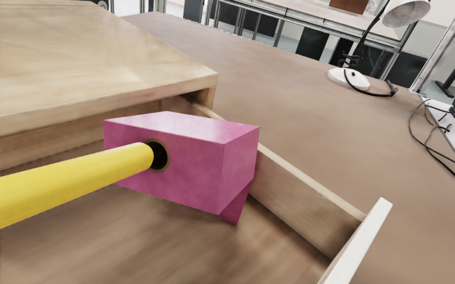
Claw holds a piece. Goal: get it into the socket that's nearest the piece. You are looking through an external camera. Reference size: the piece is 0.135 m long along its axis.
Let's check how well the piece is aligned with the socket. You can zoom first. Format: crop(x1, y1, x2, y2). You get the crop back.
crop(70, 110, 230, 270)
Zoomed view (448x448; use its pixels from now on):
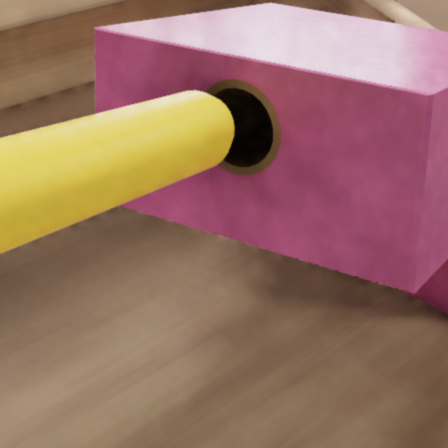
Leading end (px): (208, 125)
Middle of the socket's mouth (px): (238, 128)
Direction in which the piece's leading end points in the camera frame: [0.37, -0.17, 0.91]
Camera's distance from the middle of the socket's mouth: 14.8 cm
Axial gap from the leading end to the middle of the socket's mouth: 4 mm
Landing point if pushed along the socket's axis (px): (222, 120)
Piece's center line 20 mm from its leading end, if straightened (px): (127, 153)
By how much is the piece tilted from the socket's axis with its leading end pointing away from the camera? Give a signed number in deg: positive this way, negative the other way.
1
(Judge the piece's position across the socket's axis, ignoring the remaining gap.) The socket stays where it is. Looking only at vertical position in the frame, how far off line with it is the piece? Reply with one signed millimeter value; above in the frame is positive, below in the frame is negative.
+2 mm
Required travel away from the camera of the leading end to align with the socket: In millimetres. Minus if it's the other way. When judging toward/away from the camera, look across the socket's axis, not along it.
-3
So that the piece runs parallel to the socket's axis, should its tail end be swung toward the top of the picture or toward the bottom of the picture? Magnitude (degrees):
Down, 1°
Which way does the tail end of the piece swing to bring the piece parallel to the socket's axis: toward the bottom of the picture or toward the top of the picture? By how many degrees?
Down, 1°
